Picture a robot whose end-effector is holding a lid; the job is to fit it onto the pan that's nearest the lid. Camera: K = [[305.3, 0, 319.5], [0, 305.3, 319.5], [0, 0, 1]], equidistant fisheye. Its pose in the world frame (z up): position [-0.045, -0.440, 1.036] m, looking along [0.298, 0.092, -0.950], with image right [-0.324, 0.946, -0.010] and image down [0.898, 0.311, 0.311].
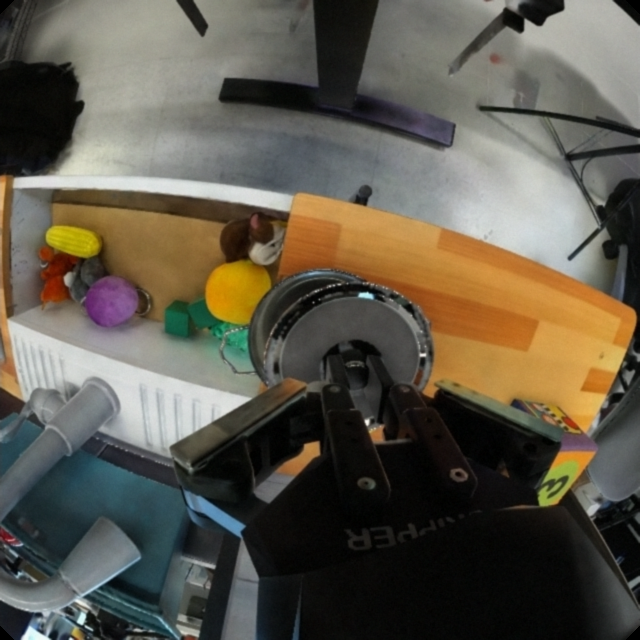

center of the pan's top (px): [324, 347]
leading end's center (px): [351, 366]
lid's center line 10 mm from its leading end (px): [353, 375]
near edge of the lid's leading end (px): [344, 281]
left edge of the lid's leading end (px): [266, 376]
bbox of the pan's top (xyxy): [246, 269, 401, 411]
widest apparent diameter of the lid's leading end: 169 px
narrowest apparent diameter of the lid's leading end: 148 px
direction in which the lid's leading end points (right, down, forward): [-0.05, -0.34, 0.94]
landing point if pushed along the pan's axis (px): [348, 350]
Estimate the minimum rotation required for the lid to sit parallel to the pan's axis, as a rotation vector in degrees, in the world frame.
[4, 0, 0]
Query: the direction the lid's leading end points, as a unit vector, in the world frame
[-0.01, -0.06, -1.00]
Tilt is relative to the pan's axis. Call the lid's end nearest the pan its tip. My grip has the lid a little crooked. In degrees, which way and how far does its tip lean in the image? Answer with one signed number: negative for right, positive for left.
3°
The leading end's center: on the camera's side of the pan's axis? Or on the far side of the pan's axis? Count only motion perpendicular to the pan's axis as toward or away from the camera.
far side
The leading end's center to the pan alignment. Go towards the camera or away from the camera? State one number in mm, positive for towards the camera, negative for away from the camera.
4
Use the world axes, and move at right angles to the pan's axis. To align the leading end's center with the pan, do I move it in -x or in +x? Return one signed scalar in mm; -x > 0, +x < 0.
-3
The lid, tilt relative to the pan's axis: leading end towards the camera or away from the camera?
towards
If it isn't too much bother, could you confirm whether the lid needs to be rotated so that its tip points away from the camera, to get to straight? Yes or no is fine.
Yes
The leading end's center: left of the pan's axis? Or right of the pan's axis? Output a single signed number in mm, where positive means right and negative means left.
15
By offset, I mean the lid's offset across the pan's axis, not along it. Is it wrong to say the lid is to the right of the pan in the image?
No
